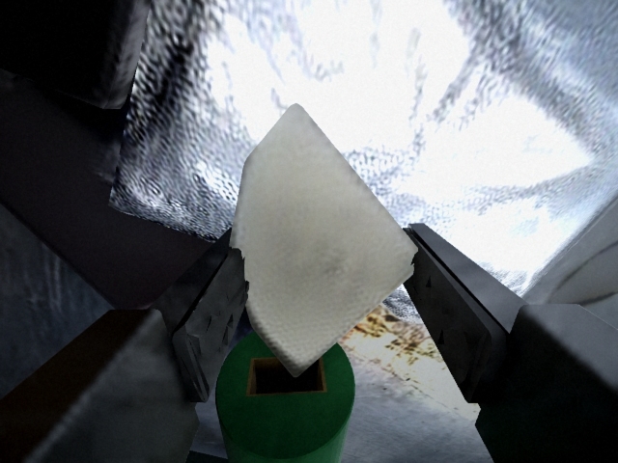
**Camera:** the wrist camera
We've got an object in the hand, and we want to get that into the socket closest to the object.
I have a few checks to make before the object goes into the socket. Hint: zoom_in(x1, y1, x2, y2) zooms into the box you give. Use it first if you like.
zoom_in(130, 70, 500, 440)
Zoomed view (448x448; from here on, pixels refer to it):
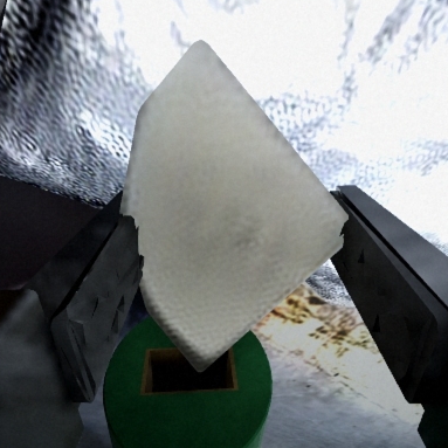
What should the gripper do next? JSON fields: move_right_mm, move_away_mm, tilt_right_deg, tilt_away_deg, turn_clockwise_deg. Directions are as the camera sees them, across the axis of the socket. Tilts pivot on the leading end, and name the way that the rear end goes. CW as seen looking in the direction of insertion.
{"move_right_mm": -3.3, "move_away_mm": 0.4, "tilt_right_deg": -1, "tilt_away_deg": -4, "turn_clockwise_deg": -7}
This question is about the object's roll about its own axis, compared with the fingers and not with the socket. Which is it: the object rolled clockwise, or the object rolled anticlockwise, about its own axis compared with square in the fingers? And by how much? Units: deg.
0°
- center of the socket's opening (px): (189, 368)
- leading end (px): (201, 353)
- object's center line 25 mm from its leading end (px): (204, 281)
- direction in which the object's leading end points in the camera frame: [-0.05, 0.91, 0.40]
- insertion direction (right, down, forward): [-0.04, 0.89, 0.46]
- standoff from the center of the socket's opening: 7.3 mm
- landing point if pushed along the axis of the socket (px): (201, 369)
